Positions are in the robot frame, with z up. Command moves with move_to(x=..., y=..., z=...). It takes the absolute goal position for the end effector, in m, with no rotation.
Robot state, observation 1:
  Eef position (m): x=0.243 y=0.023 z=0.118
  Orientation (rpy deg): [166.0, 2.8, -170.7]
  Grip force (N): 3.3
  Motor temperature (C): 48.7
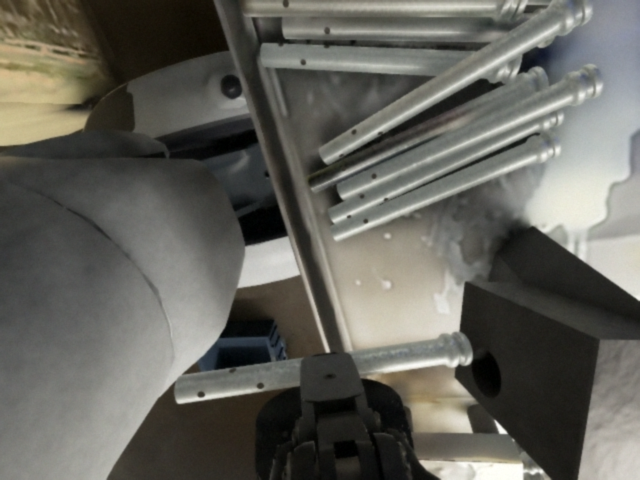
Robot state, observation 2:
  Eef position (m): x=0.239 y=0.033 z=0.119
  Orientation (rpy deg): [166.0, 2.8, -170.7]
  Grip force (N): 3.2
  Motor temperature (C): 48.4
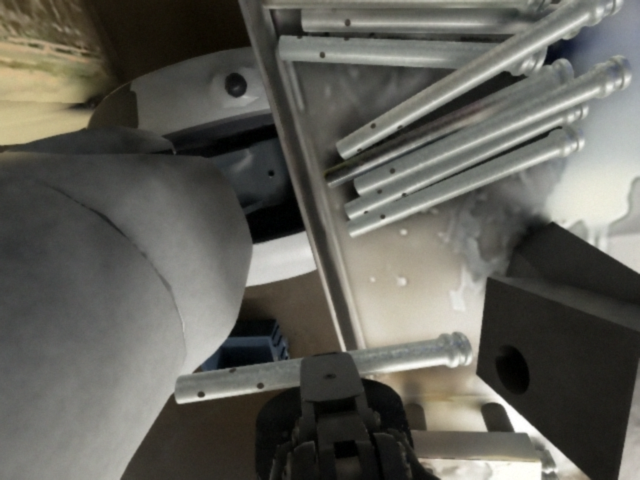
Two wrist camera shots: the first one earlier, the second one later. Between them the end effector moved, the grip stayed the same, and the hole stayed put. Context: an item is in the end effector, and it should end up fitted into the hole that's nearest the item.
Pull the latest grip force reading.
3.2 N
